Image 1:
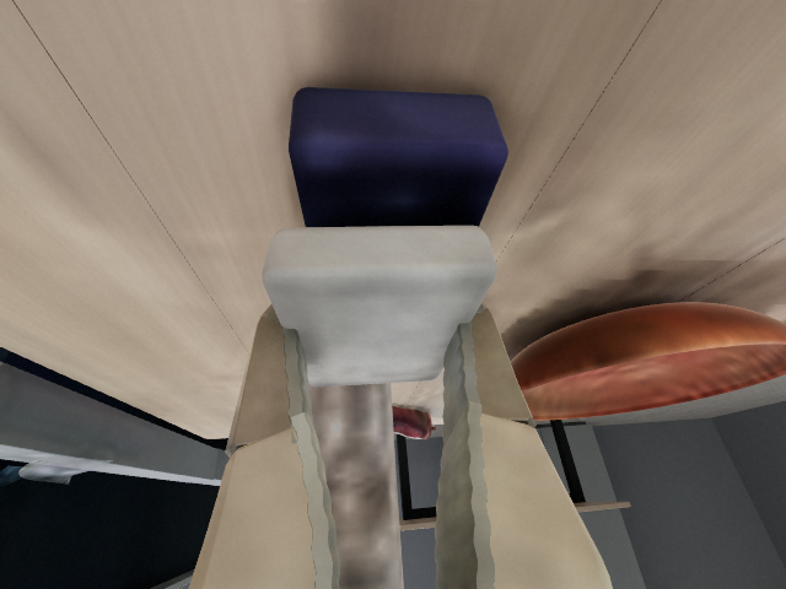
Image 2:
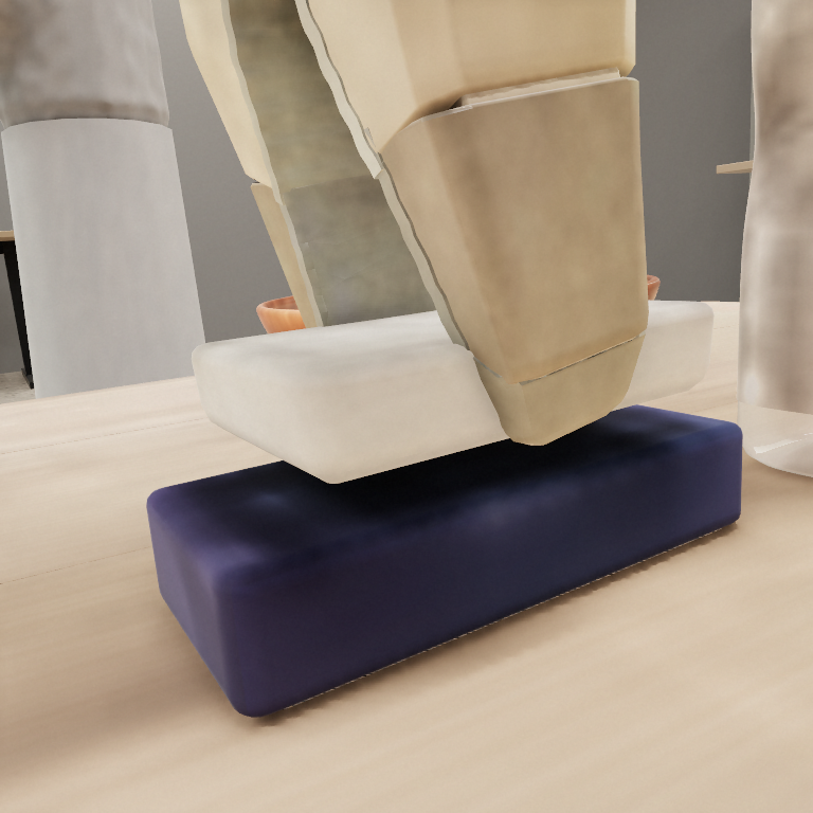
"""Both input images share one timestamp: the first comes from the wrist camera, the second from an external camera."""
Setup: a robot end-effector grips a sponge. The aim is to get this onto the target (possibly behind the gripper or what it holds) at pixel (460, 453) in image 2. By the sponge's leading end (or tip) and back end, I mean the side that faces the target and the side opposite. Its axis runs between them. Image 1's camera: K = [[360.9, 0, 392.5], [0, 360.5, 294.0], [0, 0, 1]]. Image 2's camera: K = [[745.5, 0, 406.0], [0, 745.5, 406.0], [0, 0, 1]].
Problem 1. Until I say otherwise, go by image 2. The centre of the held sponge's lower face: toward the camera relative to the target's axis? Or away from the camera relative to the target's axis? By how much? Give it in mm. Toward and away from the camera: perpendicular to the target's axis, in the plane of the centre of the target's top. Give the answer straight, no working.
toward, 7.5 mm

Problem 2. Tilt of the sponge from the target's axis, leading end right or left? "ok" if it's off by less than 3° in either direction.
ok

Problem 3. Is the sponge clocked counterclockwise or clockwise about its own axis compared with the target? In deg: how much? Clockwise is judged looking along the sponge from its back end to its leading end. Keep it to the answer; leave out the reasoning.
0°

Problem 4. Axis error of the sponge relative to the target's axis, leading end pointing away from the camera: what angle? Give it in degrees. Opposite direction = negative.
0
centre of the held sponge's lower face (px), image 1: (377, 299)
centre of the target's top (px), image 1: (389, 280)
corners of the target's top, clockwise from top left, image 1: (287, 144), (514, 145), (433, 338), (331, 343)
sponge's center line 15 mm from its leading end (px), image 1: (379, 334)
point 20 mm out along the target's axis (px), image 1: (393, 323)
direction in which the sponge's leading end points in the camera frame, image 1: [-0.08, -0.86, 0.50]
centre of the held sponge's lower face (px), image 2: (457, 413)
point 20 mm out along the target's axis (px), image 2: (455, 369)
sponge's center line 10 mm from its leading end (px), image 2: (454, 368)
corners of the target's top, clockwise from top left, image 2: (136, 490), (575, 391), (752, 420), (227, 580)
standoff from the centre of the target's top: 11.3 mm
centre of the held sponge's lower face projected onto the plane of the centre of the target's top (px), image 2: (460, 463)
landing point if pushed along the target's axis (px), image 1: (375, 275)

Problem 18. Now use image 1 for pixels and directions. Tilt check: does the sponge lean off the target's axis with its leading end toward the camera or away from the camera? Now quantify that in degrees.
away, 1°
